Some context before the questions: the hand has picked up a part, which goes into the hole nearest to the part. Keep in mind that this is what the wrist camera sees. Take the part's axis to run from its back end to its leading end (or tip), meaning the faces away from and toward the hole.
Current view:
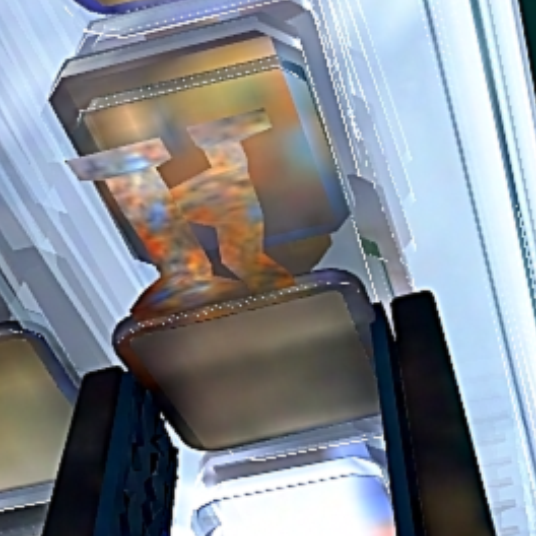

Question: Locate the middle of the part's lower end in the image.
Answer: (266,360)

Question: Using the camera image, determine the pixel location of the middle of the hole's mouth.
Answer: (265,293)

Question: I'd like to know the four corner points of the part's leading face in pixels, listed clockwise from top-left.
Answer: (99,319), (355,258), (406,395), (192,444)

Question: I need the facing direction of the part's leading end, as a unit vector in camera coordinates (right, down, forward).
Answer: [-0.13, -0.74, 0.66]

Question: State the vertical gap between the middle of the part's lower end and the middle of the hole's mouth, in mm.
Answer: 8.5 mm

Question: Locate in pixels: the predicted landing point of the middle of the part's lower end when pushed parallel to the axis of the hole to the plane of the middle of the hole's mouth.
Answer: (266,315)

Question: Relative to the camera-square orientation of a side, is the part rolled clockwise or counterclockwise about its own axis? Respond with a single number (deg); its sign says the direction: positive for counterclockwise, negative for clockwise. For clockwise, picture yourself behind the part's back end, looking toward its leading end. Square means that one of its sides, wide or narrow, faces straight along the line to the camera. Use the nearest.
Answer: 13

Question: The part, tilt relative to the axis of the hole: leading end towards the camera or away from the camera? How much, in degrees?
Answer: towards, 9°

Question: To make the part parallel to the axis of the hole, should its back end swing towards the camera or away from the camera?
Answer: towards

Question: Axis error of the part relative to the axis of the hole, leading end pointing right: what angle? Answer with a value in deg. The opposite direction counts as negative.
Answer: -5

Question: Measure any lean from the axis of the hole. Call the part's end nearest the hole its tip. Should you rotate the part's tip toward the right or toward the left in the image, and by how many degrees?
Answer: Toward the right, 5°

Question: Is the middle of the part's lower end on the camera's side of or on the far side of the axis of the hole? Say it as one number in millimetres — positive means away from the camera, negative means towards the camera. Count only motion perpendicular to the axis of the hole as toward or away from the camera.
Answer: 4.9

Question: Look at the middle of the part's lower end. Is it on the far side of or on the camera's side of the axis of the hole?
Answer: far side
